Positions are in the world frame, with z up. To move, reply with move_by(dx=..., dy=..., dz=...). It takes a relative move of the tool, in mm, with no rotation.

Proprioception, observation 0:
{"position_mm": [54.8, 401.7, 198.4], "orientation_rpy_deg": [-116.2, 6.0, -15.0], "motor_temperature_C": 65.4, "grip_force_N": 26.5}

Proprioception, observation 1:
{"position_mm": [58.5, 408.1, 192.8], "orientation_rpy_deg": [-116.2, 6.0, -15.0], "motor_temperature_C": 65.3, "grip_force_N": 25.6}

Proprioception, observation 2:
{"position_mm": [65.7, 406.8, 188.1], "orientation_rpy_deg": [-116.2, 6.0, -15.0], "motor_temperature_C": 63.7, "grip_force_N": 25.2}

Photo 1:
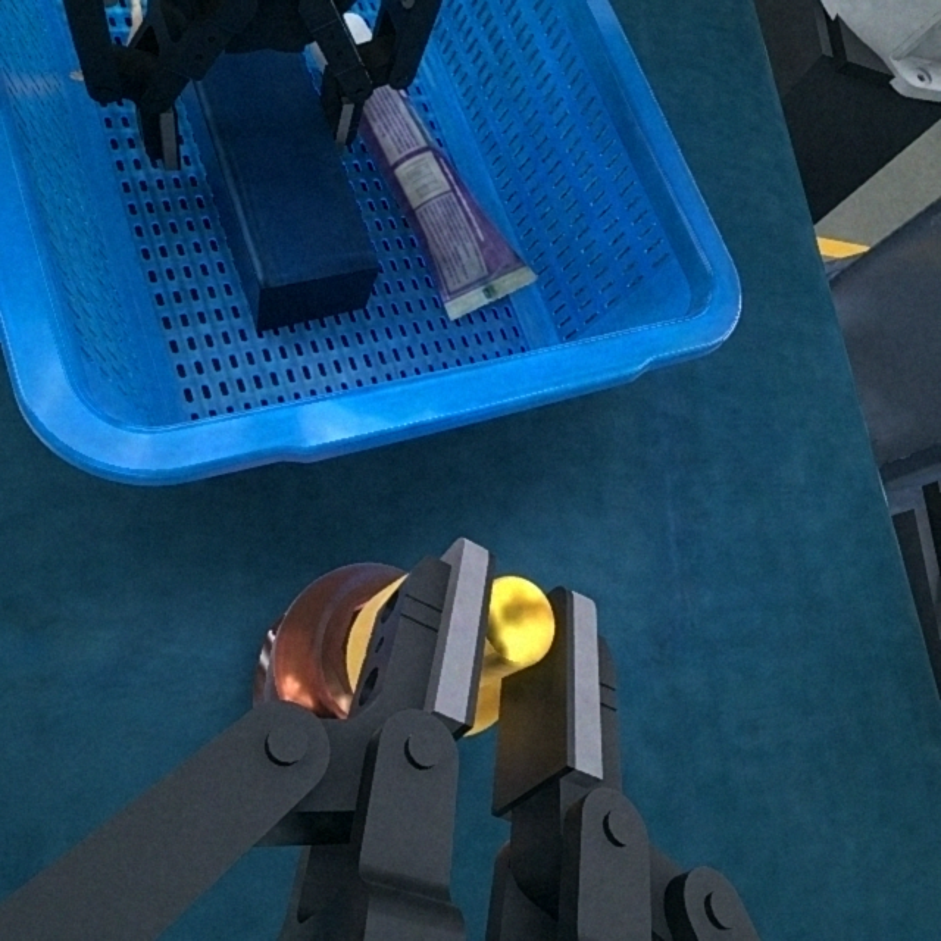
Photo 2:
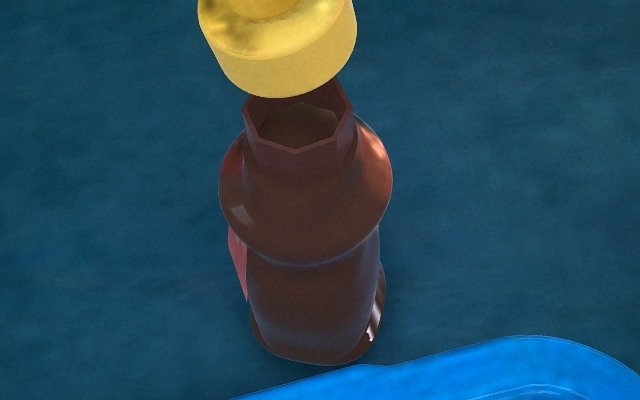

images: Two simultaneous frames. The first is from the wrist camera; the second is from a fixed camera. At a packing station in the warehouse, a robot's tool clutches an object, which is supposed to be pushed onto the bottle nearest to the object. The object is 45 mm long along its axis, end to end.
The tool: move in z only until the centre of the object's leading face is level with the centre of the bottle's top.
move_by(dx=0.0, dy=0.0, dz=-19.4)
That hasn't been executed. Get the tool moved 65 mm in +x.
move_by(dx=65.0, dy=0.0, dz=0.0)
